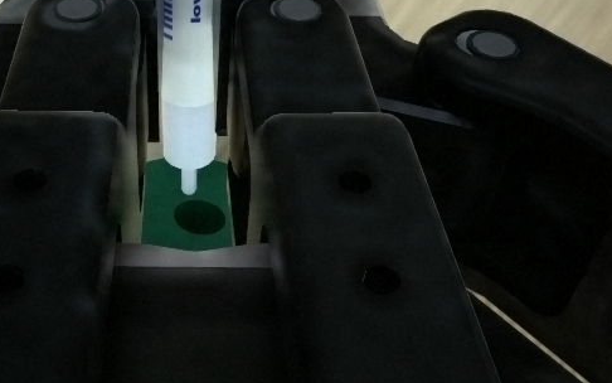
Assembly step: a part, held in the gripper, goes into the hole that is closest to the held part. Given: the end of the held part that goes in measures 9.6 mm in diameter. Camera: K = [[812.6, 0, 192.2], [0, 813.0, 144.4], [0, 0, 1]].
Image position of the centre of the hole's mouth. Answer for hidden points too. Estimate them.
(199, 216)

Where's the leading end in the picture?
(189, 193)

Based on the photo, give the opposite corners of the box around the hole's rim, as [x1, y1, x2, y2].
[173, 199, 225, 234]

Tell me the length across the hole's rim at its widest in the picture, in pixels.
53 px

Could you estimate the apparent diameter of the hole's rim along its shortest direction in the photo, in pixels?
34 px

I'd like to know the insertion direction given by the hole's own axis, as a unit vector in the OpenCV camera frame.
[-0.13, 0.81, 0.58]

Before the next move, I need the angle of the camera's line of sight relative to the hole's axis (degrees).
49.9°

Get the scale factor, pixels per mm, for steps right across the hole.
5.2

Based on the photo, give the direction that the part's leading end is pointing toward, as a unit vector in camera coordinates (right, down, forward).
[-0.01, 0.76, 0.65]

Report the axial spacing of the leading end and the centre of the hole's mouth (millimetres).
4.3 mm

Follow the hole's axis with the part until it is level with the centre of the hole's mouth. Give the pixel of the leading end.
(186, 209)

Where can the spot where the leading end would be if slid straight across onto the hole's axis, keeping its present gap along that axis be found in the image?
(202, 200)

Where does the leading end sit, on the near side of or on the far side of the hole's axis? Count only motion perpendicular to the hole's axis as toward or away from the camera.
far side

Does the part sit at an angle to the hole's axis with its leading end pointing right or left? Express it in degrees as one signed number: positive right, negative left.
6.6

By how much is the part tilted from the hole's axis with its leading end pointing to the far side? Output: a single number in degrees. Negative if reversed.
5.6

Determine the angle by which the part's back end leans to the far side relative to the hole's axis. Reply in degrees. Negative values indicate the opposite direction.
-5.6
